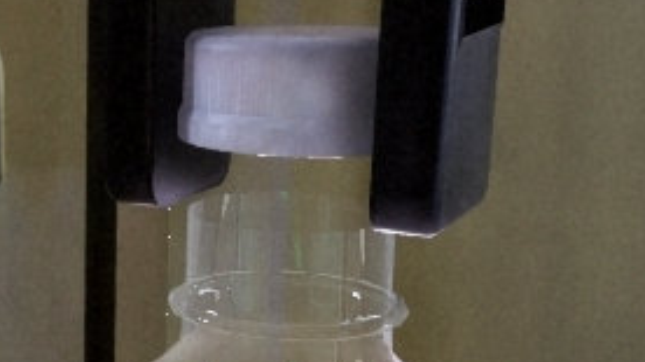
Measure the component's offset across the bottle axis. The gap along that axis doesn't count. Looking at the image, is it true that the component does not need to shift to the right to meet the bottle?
Yes

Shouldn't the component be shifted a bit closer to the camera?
Yes

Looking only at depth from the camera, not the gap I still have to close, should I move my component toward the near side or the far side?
Toward the near side.

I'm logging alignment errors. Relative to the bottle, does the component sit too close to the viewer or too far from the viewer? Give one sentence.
It sits too far from the viewer.
